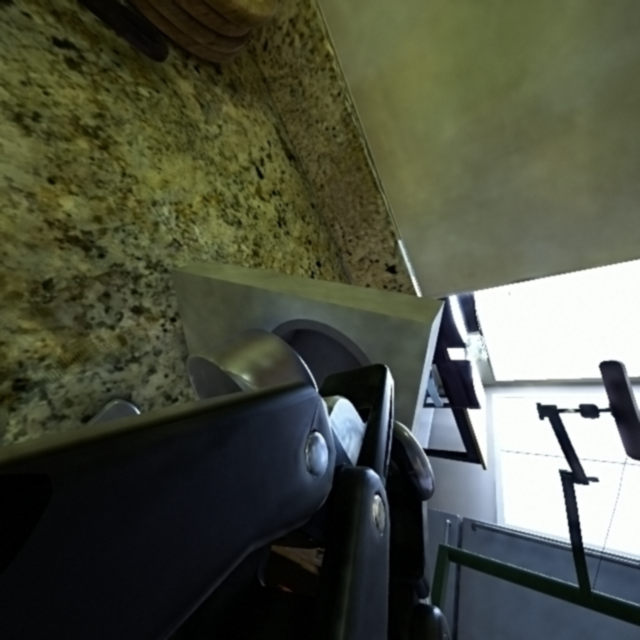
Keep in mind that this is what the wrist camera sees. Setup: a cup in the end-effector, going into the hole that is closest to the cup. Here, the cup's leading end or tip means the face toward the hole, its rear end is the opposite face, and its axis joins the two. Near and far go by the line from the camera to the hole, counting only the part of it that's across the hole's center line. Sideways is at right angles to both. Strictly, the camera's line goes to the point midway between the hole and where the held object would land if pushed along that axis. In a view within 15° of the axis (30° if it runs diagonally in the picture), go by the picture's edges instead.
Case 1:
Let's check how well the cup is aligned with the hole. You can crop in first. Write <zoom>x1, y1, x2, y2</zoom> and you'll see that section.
<zoom>190, 180, 480, 470</zoom>
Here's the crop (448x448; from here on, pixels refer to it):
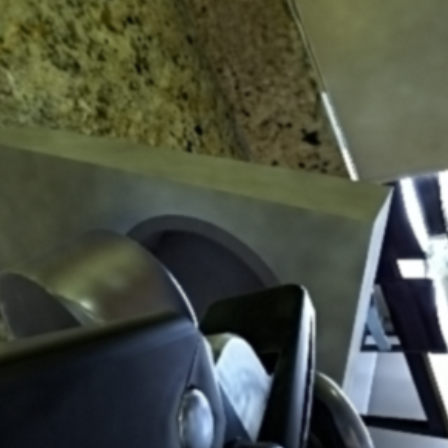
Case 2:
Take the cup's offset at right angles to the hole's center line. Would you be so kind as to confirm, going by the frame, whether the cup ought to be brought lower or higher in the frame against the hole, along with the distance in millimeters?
Lower, 20 mm
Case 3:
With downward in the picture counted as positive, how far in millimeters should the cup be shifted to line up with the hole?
+20 mm
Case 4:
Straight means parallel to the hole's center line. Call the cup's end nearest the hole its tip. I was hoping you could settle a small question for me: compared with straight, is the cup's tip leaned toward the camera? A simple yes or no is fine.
Yes
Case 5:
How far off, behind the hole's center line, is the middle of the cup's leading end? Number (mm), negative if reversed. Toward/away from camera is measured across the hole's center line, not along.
+13
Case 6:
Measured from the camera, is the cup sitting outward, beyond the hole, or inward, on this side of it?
Outward
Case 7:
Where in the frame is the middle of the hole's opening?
(194, 318)
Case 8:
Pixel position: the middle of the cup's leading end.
(135, 301)
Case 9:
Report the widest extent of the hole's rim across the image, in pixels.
195
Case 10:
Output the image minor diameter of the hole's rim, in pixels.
132
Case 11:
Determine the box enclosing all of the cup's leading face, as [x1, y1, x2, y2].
[77, 227, 203, 368]
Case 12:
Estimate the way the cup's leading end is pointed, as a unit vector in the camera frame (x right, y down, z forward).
[0.59, -0.45, 0.67]
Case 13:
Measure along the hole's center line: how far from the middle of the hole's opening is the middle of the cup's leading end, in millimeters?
6 mm
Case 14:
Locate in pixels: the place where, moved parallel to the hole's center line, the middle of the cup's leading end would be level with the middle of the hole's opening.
(144, 294)
